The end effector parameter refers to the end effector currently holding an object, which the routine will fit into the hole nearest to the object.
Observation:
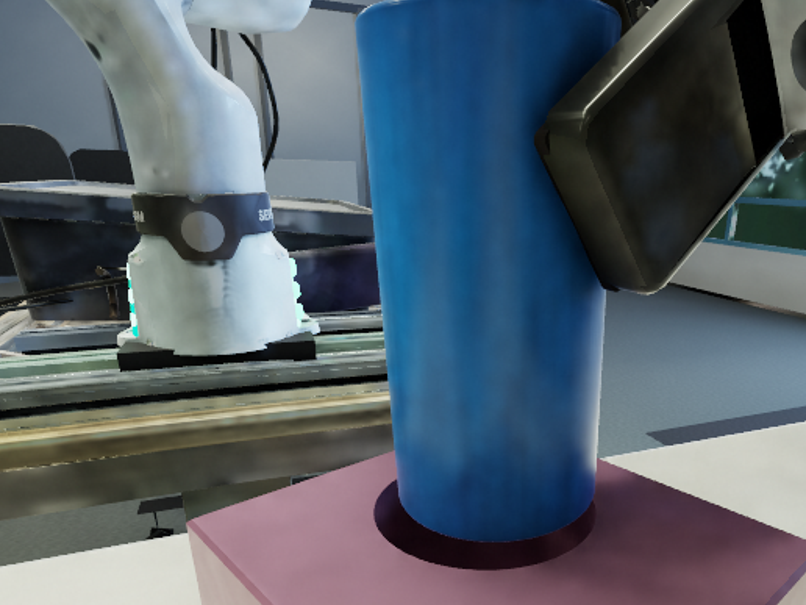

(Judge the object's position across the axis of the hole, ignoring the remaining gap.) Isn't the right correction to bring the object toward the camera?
Yes
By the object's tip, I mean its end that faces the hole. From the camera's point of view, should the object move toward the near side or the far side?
Toward the near side.
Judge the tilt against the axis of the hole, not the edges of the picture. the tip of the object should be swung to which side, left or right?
left
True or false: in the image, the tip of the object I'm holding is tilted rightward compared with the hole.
True
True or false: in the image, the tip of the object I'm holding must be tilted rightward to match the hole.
False
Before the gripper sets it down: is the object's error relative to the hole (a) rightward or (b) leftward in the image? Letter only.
a
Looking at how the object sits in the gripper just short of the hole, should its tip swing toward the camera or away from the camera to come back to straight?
Its tip should swing 2° toward the camera.
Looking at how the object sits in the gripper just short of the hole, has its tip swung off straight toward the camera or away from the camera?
Its tip has swung 2° away from the camera.
